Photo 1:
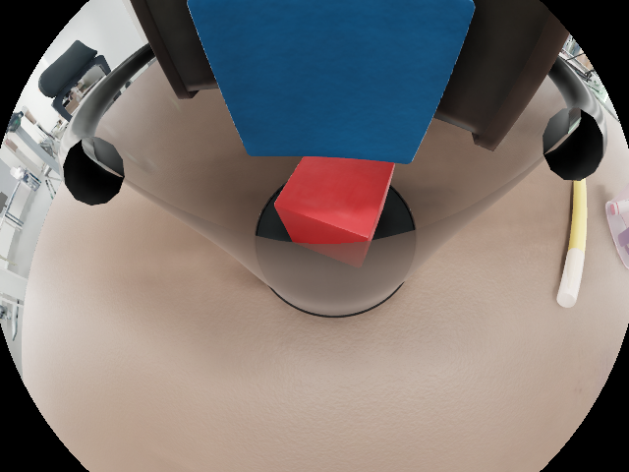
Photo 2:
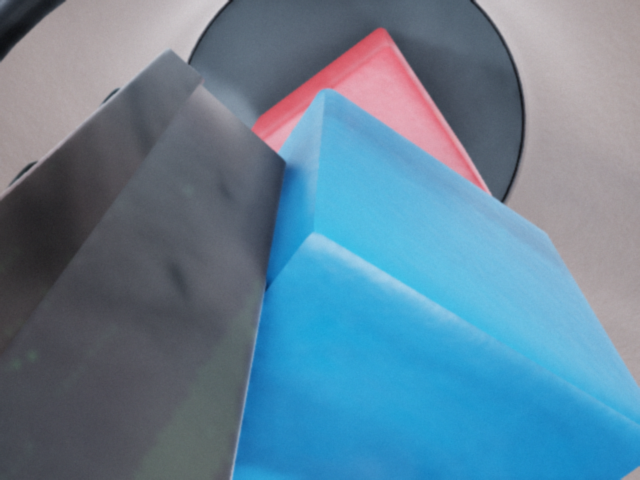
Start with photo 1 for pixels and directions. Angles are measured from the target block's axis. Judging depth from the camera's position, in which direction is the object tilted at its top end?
Toward the camera's position
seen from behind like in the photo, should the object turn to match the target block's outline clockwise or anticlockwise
clockwise
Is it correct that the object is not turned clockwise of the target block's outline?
Yes
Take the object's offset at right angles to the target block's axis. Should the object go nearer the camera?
No
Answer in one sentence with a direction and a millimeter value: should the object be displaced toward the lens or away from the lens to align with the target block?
It should be displaced 0.6 mm away from the lens.
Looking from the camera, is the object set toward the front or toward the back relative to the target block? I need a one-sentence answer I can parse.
It is set toward the front.
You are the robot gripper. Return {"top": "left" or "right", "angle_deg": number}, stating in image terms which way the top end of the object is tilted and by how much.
{"top": "right", "angle_deg": 4}
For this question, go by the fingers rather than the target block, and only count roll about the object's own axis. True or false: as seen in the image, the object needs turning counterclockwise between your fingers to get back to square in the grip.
False
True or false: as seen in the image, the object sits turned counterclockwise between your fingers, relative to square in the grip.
True
